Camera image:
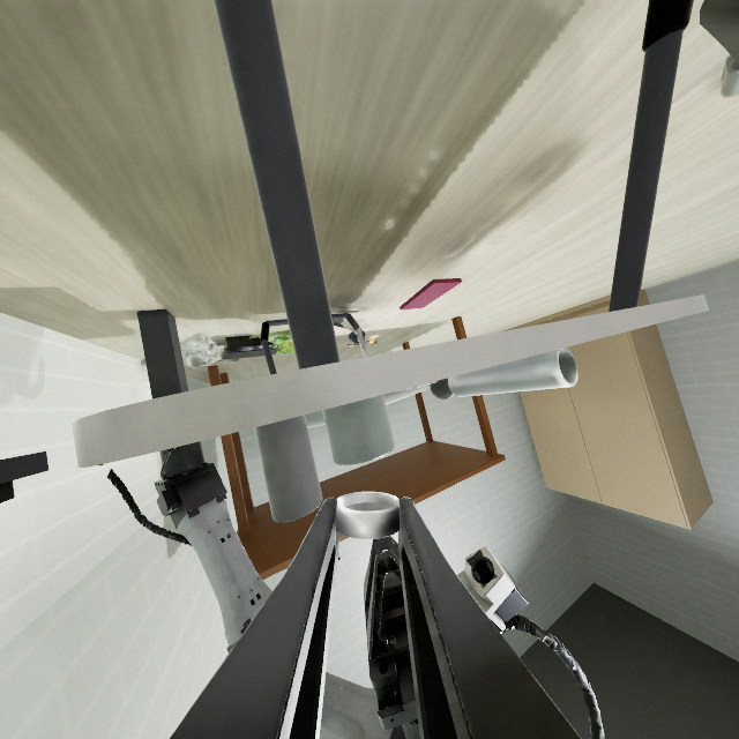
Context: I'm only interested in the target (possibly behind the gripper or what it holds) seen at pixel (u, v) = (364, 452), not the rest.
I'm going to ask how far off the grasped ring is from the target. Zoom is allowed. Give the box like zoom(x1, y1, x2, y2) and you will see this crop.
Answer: zoom(270, 390, 430, 550)
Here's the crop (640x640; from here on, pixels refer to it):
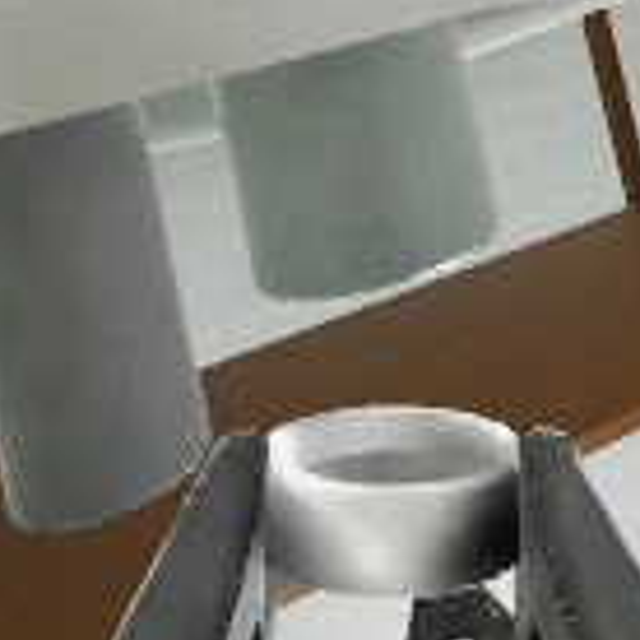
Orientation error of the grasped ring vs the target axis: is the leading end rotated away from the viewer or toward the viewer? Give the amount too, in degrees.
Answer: 8 degrees away
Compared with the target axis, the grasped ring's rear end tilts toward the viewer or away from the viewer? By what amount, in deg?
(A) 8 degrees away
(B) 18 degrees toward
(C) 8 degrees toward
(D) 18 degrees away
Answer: C
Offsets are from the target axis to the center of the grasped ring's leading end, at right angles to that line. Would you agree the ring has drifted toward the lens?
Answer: Yes
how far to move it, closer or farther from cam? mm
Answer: farther, 3.3 mm
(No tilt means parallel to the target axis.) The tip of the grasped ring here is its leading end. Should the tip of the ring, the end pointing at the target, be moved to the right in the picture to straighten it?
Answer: No
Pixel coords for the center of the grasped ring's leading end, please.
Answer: x=392, y=443
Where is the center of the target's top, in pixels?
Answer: x=379, y=250
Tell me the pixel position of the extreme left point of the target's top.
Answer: x=253, y=283
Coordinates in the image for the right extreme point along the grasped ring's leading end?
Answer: x=525, y=441
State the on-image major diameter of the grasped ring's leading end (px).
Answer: 271
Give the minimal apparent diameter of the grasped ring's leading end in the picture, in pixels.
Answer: 88
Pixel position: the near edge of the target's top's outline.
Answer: x=390, y=287
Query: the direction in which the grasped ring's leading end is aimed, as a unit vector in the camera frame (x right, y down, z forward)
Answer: [0.00, -0.98, 0.22]
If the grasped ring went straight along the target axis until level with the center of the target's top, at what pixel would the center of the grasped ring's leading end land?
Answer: x=352, y=266
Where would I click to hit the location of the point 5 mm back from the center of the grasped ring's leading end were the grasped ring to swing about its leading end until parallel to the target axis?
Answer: x=404, y=495
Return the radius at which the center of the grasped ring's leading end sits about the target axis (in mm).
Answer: 4.4
